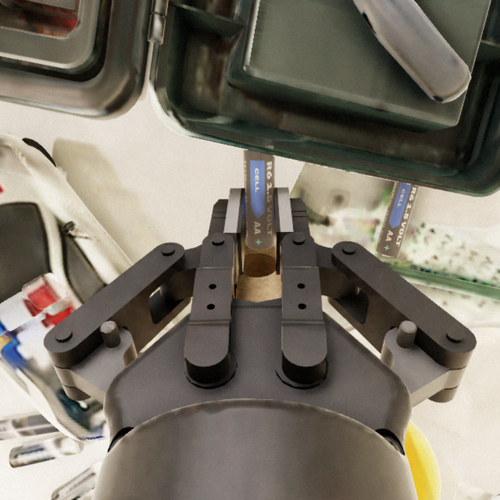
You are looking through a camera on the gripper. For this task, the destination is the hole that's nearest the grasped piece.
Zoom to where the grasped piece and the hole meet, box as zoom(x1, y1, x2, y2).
zoom(160, 120, 330, 290)
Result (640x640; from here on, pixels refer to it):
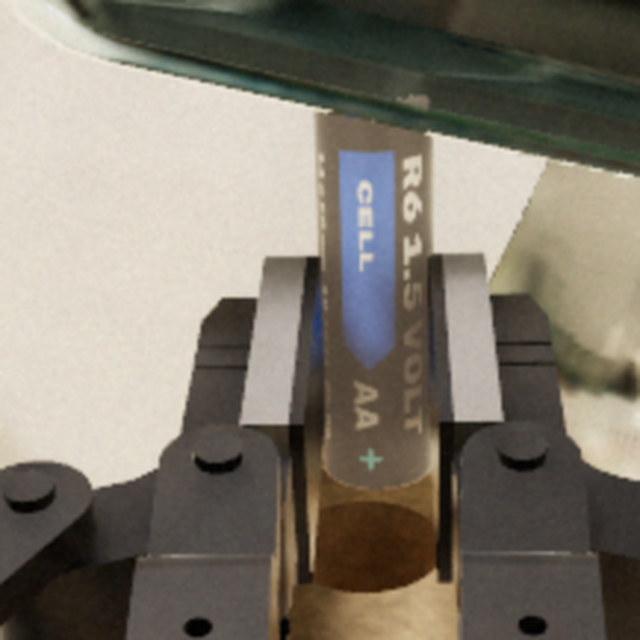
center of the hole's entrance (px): (365, 545)
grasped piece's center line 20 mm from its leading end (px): (376, 328)
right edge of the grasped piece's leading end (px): (433, 473)
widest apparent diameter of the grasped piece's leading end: 109 px
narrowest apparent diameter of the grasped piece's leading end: 48 px
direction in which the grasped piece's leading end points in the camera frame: [0.02, 0.89, 0.45]
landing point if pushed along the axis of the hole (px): (378, 509)
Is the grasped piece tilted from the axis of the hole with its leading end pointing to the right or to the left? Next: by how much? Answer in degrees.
right, 1°
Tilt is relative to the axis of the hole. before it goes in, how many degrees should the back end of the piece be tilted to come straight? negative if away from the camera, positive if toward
+7°
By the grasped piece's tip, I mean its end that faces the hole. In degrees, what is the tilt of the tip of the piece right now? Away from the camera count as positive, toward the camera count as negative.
-7°
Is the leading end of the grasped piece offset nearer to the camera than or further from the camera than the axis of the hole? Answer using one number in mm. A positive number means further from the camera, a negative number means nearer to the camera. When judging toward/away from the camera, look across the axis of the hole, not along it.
8.0
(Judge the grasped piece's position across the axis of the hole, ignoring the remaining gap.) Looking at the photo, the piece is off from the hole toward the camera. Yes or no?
No
